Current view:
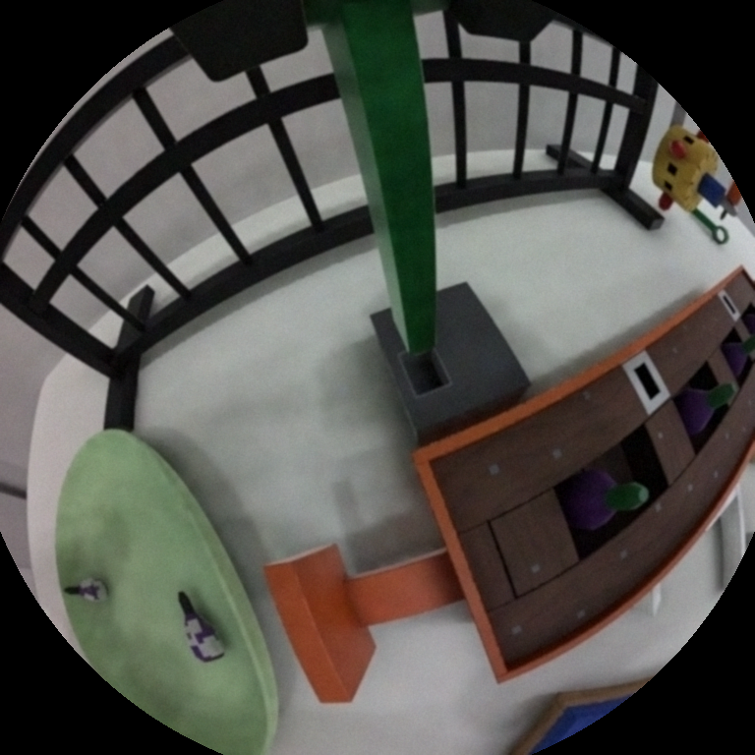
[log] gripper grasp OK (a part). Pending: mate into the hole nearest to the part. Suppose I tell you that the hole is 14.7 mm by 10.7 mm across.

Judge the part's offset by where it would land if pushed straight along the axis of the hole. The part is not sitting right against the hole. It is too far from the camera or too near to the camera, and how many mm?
Too near to the camera, by 3.7 mm.
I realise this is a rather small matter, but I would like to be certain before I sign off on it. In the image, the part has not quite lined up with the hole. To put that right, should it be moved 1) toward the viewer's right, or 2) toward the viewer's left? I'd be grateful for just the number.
1
